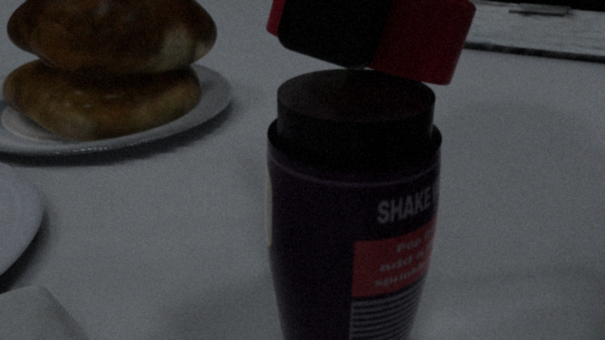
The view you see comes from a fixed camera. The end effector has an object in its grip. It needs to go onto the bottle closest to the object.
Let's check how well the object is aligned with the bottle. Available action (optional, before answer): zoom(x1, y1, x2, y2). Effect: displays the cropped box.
zoom(230, 0, 490, 260)
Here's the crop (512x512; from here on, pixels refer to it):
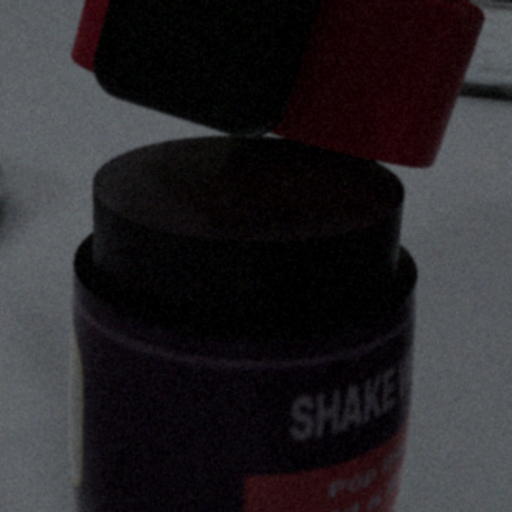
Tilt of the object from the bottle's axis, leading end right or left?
left
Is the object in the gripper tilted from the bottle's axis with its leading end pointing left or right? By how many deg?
left, 15 degrees
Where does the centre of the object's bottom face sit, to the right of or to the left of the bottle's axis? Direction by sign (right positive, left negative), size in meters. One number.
0.0001
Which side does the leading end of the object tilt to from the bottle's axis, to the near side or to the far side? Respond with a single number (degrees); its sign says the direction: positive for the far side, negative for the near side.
-12
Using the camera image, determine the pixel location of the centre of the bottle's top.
(247, 182)
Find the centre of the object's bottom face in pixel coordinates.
(251, 110)
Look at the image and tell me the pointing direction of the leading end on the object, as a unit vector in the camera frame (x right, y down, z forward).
[-0.27, 0.92, 0.27]
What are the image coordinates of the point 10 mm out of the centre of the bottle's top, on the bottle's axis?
(250, 110)
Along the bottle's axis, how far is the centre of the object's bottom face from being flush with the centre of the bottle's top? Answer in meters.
0.0100 m
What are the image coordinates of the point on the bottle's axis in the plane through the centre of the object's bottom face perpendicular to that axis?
(250, 110)
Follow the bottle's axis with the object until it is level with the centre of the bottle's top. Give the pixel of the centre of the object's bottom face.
(248, 182)
